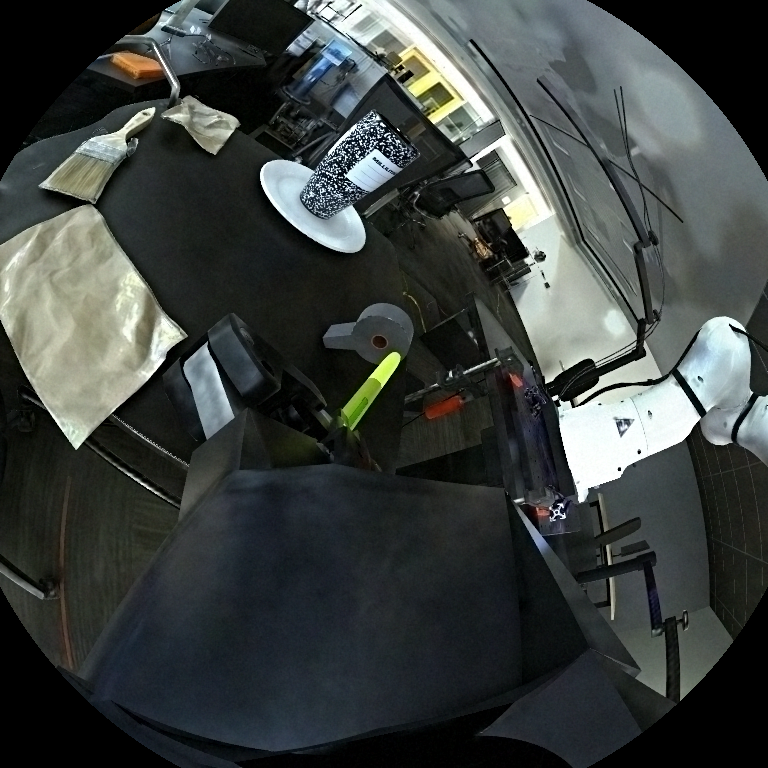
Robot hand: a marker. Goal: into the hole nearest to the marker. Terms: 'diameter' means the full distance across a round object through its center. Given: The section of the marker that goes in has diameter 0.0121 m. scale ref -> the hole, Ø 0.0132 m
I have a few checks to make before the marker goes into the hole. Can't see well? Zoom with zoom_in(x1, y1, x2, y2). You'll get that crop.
zoom_in(350, 290, 450, 390)
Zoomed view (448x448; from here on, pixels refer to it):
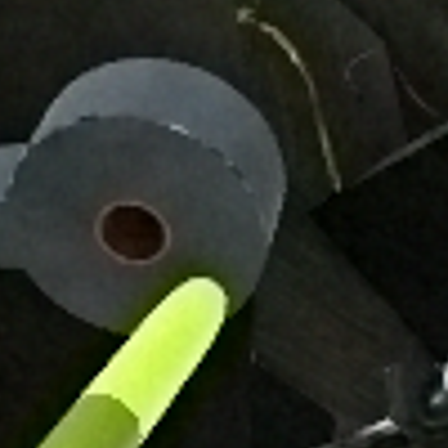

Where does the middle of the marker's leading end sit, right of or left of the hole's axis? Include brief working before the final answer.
Leading end at [205, 298], hole at [132, 233]
Gap along the axis ≈ 13.4 mm
Pushed straight in, it lands at [218, 258]
Its miss has a component of 89.1 px right
Scale that way ≈ 5.02 px/mm
Offset = 89.1 / 5.02 = 17.7 mm
Answer: Right

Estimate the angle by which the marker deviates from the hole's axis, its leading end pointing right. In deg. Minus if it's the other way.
+10

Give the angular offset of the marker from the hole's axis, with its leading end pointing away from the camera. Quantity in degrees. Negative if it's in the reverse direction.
+9

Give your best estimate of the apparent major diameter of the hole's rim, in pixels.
66

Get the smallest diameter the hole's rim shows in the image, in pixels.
52

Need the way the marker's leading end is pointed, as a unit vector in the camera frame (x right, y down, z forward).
[0.35, -0.48, 0.81]

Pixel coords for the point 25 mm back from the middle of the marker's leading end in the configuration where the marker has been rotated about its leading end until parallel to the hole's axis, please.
[177, 381]
